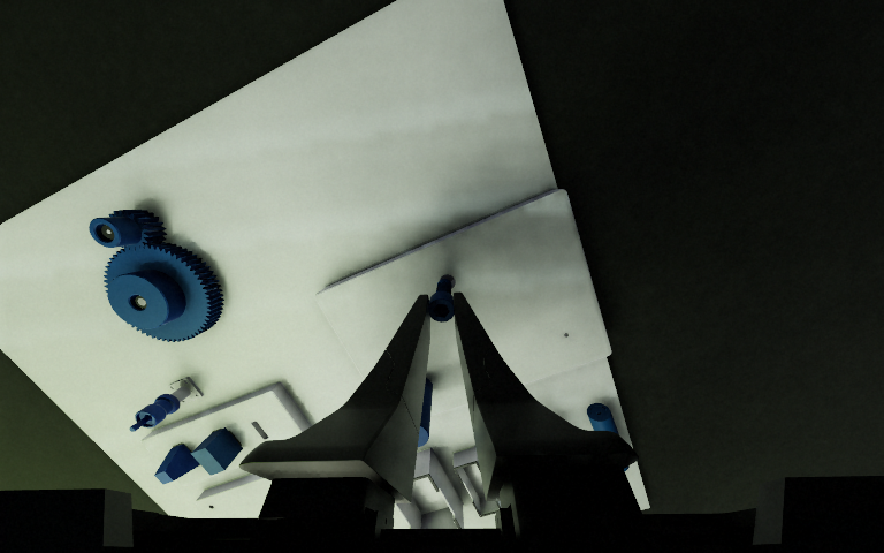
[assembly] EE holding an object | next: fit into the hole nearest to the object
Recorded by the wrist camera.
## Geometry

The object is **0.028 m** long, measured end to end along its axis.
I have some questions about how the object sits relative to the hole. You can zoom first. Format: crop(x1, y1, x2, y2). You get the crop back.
crop(370, 240, 490, 360)
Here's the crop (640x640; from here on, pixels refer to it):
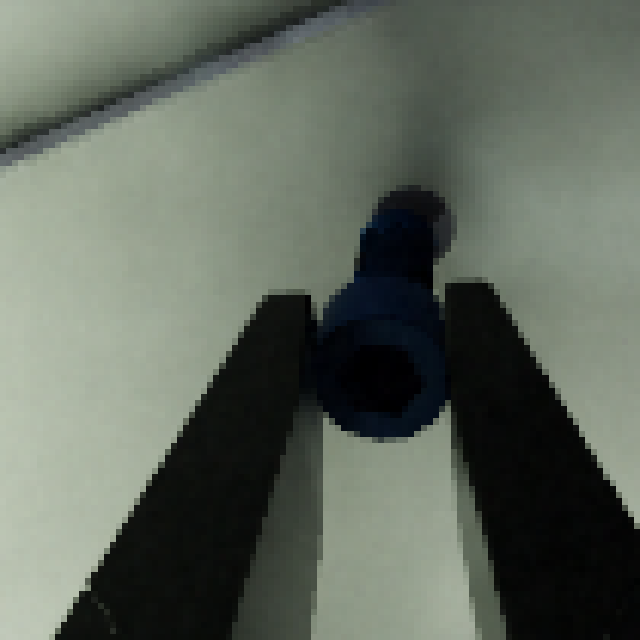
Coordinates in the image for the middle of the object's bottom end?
(398,242)
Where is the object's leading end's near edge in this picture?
(397,206)
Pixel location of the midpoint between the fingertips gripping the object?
(369,326)
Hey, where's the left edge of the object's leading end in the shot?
(359,241)
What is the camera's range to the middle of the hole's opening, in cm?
14.5 cm
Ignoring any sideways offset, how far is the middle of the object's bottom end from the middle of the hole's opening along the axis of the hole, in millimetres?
2 mm
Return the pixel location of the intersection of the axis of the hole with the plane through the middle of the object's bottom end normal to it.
(412,233)
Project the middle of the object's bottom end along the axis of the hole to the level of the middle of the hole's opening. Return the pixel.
(398,237)
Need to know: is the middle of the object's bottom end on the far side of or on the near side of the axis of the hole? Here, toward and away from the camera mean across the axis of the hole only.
far side
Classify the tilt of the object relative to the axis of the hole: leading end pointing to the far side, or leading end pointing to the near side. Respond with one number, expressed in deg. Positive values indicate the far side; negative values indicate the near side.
-6.6
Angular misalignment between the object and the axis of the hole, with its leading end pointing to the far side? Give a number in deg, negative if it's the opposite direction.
-6.6
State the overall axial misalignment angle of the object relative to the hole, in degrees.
7.2 degrees
